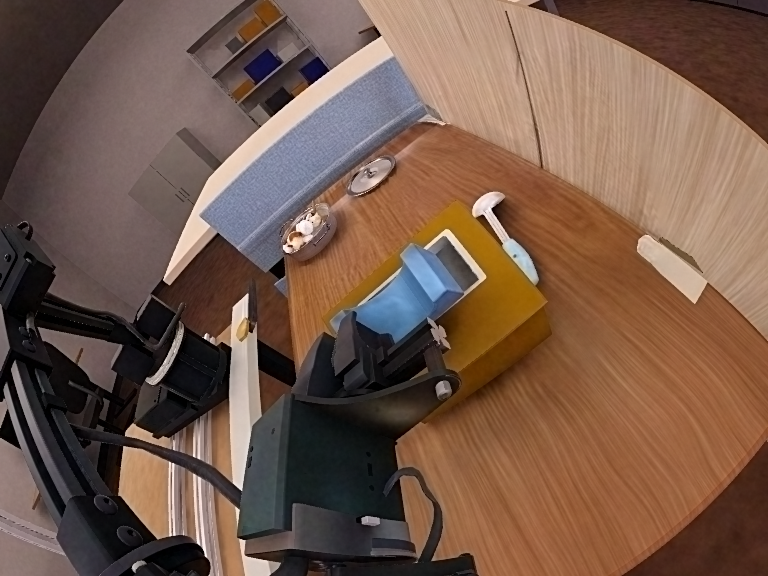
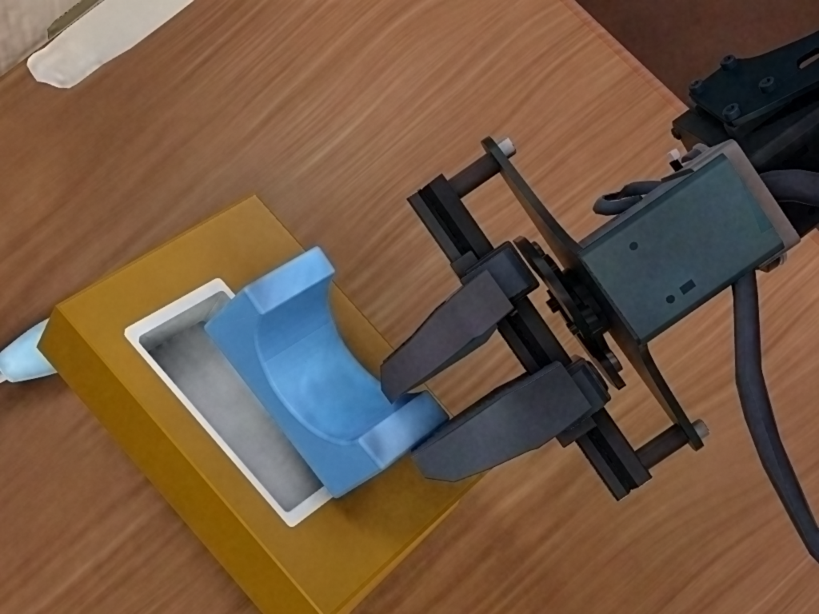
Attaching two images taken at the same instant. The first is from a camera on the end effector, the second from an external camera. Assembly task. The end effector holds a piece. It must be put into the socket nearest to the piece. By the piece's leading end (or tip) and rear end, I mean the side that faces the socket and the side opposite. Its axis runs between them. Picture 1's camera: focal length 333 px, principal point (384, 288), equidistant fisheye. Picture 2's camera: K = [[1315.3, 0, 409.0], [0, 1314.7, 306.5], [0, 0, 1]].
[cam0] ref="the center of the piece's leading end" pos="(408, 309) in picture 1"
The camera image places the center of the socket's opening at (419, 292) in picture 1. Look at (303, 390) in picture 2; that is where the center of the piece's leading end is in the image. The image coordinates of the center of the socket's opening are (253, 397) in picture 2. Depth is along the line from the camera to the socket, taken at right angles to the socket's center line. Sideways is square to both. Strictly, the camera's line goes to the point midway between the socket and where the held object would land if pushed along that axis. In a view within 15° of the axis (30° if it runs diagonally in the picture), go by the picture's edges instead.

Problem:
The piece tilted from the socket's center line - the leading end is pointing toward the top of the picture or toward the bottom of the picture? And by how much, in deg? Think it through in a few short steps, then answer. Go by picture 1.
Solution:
Leading end at (408, 309)
30 mm back along its center line: (385, 308)
If it were straight, that would be at (391, 305)
The difference has a component of 5.0 px toward the bottom of the picture
At about 2.07 px/mm, that's 5.0 / 2.07 = 2.4 mm
Its rear end leans asin(2.4 / 30) = 5° that way, so its leading end points toward the top of the picture
=> up, 5°

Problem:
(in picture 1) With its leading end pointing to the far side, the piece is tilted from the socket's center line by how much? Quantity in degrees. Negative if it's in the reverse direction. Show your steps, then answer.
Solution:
If it were straight, the piece would be seen about 17° from end-on
It's seen about 22° from end-on
Its rear end leans 22 - 17 = 5° to the far side, so its leading end points to the near side
=> -5

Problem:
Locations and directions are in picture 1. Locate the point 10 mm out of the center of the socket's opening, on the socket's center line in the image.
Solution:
(414, 290)

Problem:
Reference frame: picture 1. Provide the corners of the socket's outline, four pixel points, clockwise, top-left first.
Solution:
(361, 305), (444, 234), (481, 277), (393, 349)

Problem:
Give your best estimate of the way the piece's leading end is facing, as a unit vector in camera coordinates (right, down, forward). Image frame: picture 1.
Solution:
[0.44, 0.07, 0.89]

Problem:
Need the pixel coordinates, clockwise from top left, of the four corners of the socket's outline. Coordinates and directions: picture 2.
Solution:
(135, 339), (220, 286), (366, 453), (289, 516)

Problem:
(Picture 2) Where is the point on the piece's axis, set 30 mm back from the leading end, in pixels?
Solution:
(350, 351)

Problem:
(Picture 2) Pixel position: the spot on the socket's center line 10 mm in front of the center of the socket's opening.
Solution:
(265, 381)

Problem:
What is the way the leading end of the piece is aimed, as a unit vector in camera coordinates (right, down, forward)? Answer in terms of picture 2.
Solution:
[-0.49, 0.41, 0.77]

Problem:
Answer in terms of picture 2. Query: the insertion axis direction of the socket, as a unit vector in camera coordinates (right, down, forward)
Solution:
[-0.43, 0.50, 0.75]

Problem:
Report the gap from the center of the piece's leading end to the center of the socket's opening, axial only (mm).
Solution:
11.9 mm

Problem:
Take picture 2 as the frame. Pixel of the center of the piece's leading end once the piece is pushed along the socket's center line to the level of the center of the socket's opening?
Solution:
(288, 408)

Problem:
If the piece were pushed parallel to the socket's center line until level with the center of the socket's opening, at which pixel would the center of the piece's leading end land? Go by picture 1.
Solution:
(414, 310)
